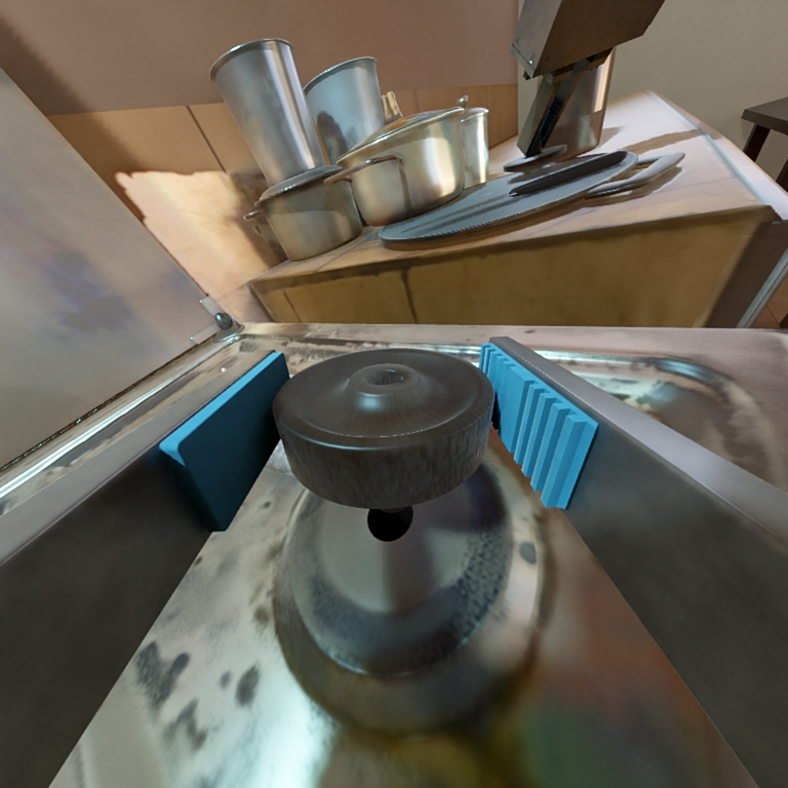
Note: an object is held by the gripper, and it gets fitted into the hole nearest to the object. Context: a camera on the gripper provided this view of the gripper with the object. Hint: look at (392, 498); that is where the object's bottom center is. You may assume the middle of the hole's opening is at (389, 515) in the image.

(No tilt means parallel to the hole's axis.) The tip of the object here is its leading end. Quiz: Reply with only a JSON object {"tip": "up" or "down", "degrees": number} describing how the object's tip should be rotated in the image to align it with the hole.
{"tip": "up", "degrees": 13}

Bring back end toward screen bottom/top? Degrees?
Toward screen bottom, 13°

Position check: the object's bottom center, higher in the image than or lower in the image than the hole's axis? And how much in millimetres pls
higher, 0.3 mm

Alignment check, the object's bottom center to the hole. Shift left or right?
left

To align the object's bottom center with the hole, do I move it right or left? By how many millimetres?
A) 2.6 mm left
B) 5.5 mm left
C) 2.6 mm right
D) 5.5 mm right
B

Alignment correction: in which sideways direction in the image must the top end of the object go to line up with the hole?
Left

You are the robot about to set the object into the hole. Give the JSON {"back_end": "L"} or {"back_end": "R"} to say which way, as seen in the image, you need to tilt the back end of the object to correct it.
{"back_end": "L"}

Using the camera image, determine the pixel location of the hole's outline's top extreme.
(390, 492)

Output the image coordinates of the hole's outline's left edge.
(367, 518)

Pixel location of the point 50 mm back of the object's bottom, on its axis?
(384, 387)

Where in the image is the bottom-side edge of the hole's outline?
(389, 541)

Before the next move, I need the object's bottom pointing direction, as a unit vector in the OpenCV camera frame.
[0.05, 0.88, 0.47]

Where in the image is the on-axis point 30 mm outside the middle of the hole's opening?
(365, 481)

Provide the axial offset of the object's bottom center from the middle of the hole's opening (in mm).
14.3 mm

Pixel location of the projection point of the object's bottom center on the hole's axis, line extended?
(379, 500)

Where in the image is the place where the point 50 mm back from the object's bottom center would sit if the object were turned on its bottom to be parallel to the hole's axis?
(340, 416)
